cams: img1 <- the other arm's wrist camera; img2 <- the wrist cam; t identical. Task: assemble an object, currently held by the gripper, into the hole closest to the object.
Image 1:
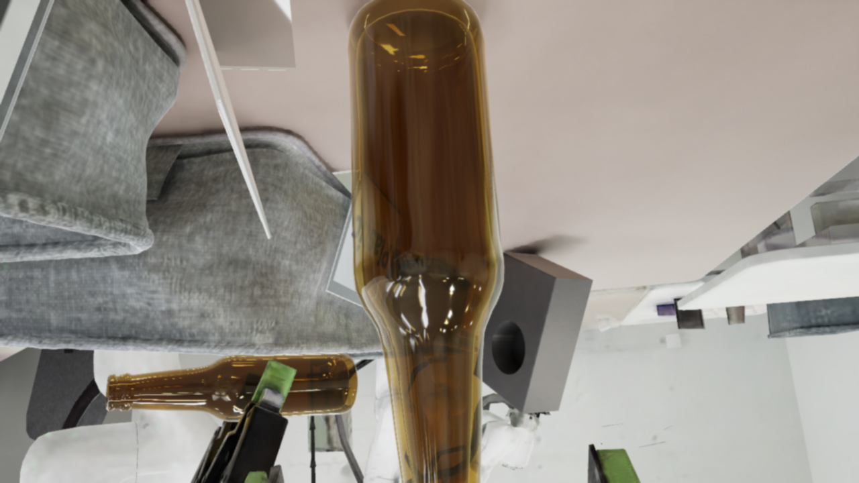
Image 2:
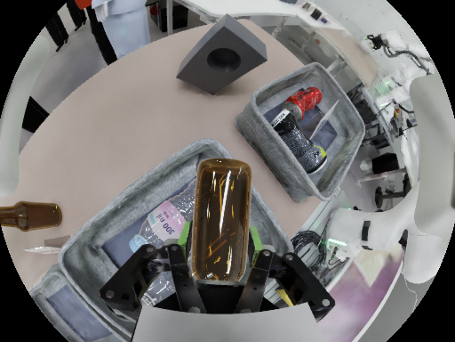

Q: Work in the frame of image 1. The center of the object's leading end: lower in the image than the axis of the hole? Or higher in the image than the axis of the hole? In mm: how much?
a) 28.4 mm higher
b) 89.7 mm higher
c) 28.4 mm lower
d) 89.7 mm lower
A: c

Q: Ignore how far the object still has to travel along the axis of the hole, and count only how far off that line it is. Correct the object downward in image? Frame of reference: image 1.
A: No

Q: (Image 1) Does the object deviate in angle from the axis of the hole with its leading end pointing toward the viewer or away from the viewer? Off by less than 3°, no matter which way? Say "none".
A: none

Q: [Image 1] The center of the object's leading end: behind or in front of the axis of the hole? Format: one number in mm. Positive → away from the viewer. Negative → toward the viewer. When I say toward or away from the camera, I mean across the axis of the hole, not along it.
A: 10.4

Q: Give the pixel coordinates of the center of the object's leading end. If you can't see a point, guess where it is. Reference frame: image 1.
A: (347, 382)

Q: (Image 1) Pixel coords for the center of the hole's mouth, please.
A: (507, 347)

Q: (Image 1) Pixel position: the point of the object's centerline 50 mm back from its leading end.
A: (293, 384)

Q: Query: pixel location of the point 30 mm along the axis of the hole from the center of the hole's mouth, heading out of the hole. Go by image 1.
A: (484, 347)

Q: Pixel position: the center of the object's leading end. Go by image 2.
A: (225, 163)

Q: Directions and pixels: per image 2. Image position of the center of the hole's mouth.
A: (223, 61)

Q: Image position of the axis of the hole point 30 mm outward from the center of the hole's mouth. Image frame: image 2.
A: (221, 73)

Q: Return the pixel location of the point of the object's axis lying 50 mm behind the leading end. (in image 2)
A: (221, 216)

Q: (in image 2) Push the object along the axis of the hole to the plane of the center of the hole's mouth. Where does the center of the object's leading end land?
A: (235, 49)

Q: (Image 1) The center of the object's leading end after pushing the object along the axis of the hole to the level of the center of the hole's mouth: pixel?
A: (503, 375)

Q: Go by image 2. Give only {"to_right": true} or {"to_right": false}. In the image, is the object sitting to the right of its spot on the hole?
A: {"to_right": true}

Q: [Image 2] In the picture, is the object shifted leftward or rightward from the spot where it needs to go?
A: It's shifted rightward.

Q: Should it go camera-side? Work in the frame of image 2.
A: No.

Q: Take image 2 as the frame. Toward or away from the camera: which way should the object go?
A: Away from the camera
